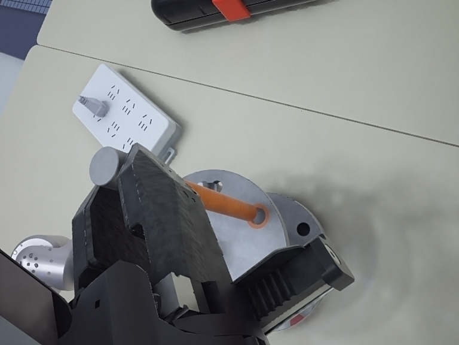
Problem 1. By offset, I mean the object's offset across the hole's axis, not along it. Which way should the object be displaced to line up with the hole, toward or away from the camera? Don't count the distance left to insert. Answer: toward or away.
toward

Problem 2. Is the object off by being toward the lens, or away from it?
Away from the lens, 3 mm.

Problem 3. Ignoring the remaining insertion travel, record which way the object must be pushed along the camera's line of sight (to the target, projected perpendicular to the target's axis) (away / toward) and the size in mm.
Toward, 3 mm
